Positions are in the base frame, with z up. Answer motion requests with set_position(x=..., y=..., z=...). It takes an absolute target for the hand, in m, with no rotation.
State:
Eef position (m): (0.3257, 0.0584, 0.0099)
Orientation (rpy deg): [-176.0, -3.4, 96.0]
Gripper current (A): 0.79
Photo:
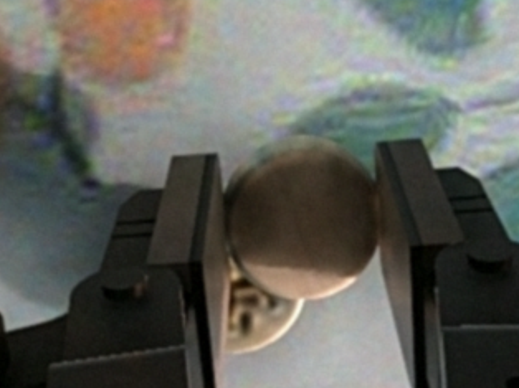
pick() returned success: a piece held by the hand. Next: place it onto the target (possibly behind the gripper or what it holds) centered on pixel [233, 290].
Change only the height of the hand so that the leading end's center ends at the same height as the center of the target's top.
set_position(x=0.3257, y=0.0584, z=0.0072)
